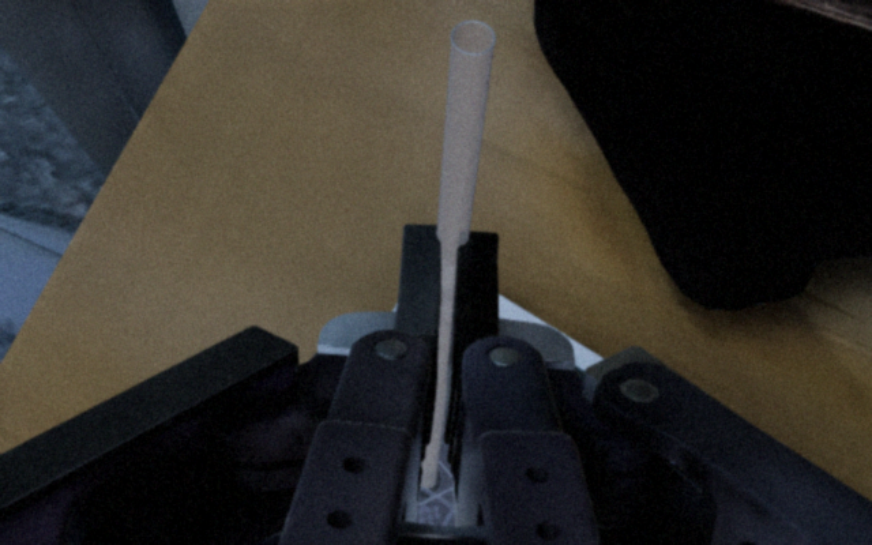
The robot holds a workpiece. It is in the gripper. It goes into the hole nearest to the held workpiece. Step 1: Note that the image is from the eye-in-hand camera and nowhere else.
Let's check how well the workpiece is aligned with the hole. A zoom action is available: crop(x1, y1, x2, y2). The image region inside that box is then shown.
crop(360, 390, 500, 530)
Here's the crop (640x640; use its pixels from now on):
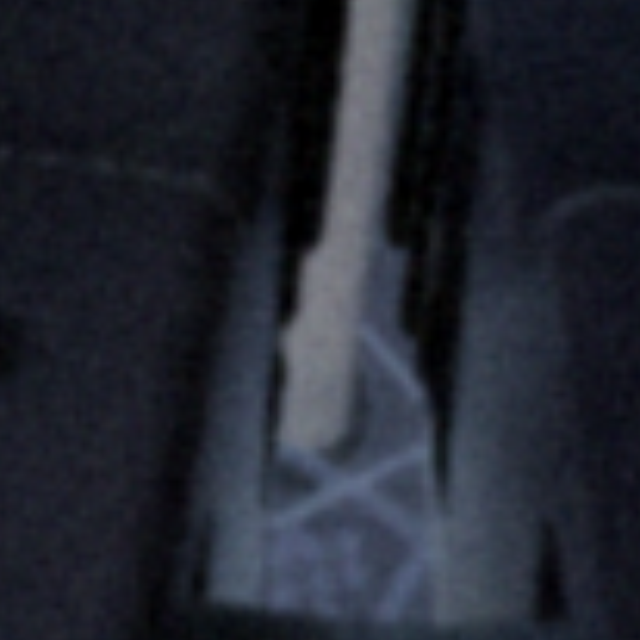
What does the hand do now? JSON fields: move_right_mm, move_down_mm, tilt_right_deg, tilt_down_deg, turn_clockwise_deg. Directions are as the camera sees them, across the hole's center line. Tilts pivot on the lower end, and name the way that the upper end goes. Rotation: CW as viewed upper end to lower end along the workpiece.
{"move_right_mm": 0.0, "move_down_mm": -1.0, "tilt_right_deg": 0, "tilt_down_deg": 14, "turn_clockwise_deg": 0}
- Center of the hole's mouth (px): (306, 392)
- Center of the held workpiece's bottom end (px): (308, 406)
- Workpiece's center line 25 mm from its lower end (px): (320, 288)
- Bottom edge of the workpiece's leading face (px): (308, 450)
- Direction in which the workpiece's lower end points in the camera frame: [-0.04, 0.48, 0.88]
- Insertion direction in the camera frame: [-0.04, 0.25, 0.97]
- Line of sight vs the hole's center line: 4°
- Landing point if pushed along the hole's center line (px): (307, 407)
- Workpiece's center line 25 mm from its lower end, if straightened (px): (320, 384)
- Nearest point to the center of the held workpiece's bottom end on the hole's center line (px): (307, 391)
